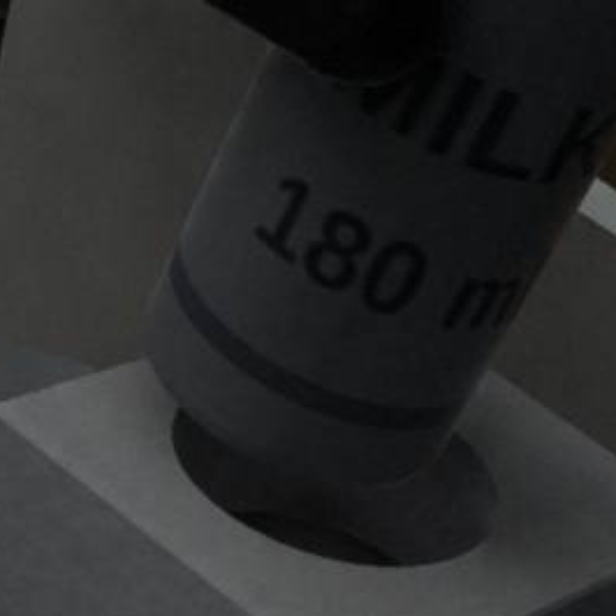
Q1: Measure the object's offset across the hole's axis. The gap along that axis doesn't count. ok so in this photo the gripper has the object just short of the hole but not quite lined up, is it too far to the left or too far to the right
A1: too far to the left
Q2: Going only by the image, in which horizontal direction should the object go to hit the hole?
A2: Rightward
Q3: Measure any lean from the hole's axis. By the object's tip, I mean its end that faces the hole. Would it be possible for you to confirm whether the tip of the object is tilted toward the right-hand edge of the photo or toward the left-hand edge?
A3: It is tilted toward the left-hand edge.
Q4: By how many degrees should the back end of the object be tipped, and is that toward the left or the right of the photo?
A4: 9.3°, toward the left.
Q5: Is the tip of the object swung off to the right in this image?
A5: No.
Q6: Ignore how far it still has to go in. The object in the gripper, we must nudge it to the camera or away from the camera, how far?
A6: To the camera, 10.7 mm.
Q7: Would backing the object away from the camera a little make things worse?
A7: Yes
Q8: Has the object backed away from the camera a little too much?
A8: Yes
